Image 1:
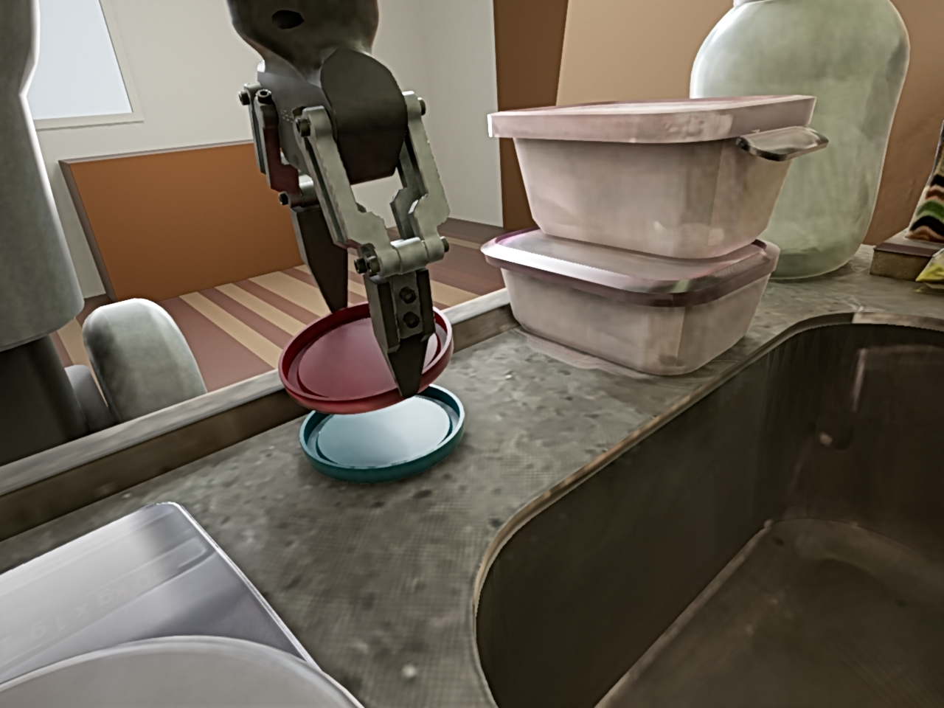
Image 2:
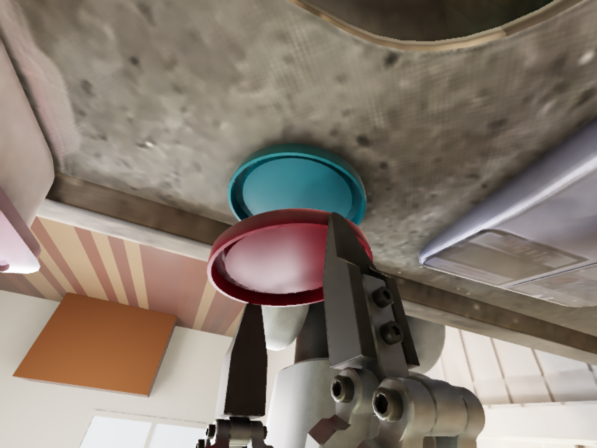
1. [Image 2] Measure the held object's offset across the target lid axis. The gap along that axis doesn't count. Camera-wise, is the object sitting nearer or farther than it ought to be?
farther
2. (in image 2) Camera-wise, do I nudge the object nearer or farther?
nearer
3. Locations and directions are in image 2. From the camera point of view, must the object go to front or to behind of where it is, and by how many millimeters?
To front, 1.5 mm
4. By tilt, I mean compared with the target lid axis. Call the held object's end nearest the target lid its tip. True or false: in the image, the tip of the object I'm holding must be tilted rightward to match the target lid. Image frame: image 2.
True
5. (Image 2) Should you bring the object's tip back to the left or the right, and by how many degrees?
The right, 11°
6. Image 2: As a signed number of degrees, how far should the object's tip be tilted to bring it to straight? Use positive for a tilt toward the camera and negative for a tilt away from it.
+2°
